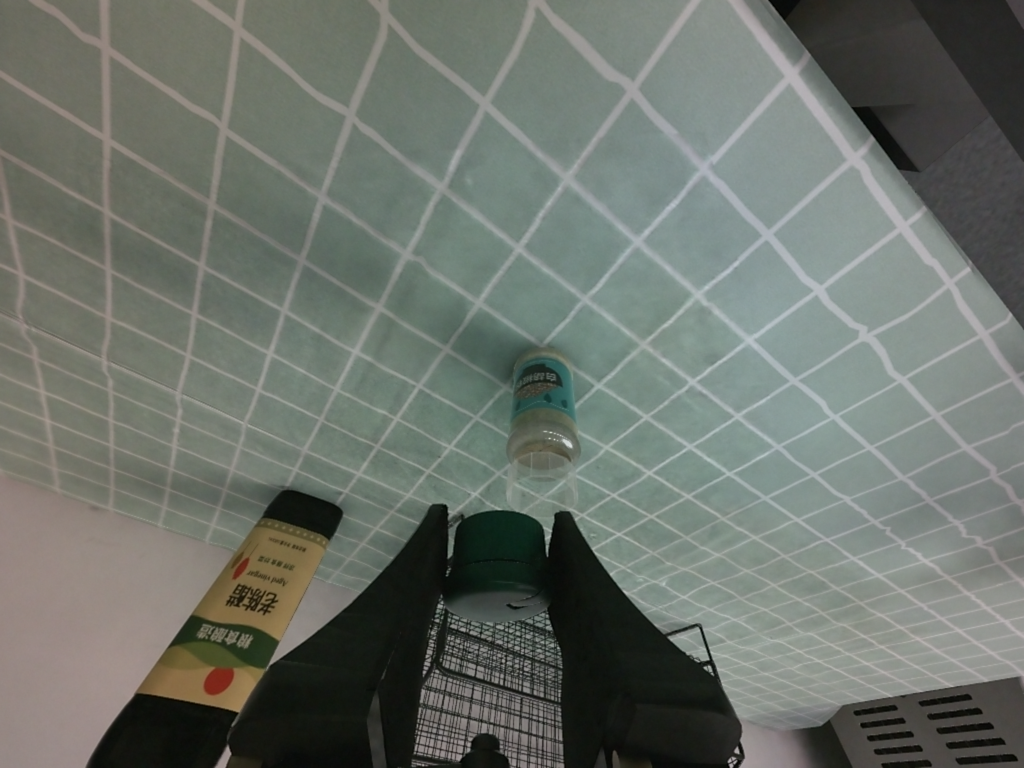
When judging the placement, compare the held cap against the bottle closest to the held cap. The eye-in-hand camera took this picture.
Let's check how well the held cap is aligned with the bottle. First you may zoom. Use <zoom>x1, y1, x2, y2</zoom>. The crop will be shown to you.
<zoom>400, 350, 650, 600</zoom>
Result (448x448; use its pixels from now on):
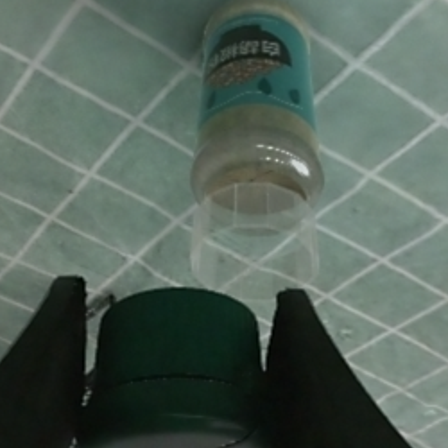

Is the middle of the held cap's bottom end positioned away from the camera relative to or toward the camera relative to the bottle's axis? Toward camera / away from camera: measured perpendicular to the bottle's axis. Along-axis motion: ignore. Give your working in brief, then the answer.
Leading end at (179, 327), bottle at (254, 266)
Gap along the axis ≈ 21.4 mm
Pushed straight on, it lands at (188, 243)
Its miss has a component of 18.4 px toward the camera
Scale that way ≈ 2.59 px/mm
Offset = 18.4 / 2.59 = 7.1 mm
Final answer: Toward

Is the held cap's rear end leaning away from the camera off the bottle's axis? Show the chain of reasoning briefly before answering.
Leading end at (179, 327)
20 mm back along its center line: (177, 433)
If it were straight, that would be at (168, 429)
The difference has a component of 3.3 px away from the camera
At about 2.45 px/mm, that's 3.3 / 2.45 = 1.3 mm
Its rear end leans asin(1.3 / 20) = 4° that way, so its leading end points toward the camera
Final answer: Yes

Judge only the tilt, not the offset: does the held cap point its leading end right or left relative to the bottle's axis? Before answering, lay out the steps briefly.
Leading end at (179, 327)
20 mm back along its center line: (177, 433)
If it were straight, that would be at (168, 429)
The difference has a component of 8.6 px right
At about 5.42 px/mm, that's 8.6 / 5.42 = 1.6 mm
Its rear end leans asin(1.6 / 20) = 5° that way, so its leading end points left
Final answer: Left
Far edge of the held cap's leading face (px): (179, 363)
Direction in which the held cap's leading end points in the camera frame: [-0.01, -0.65, 0.76]
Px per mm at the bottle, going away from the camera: 2.5
